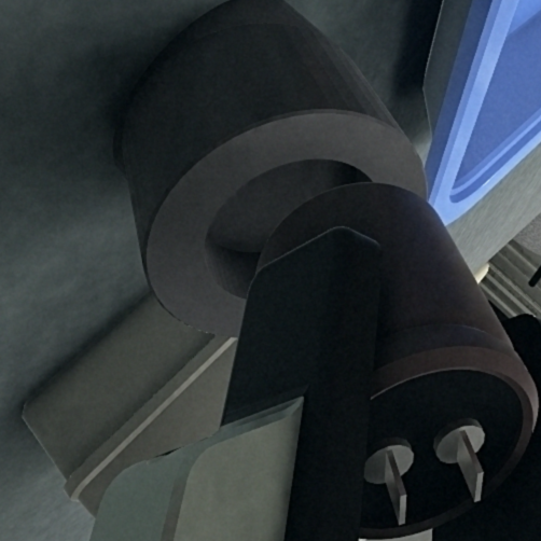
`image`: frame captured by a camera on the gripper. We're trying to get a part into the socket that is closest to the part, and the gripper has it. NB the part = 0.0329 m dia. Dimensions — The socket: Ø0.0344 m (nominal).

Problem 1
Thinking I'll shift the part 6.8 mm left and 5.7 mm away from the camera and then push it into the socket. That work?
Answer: Not yet. Swing the part's tail end 4 deg right and 7 deg away from the camera, pivoting on its leading end. Then make that move, and guide it straight in.
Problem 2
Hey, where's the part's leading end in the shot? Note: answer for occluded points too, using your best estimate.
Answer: (353, 261)
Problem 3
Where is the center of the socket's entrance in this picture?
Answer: (297, 233)
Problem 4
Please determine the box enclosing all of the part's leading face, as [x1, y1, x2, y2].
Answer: [254, 179, 443, 336]
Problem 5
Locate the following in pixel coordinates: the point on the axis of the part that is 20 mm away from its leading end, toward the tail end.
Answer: (384, 346)
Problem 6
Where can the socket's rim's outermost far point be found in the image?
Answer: (323, 287)
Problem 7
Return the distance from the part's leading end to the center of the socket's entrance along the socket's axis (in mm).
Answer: 17.6
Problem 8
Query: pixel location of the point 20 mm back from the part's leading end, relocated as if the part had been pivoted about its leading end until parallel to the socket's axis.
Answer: (398, 351)
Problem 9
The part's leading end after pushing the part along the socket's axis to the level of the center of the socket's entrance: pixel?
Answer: (321, 197)
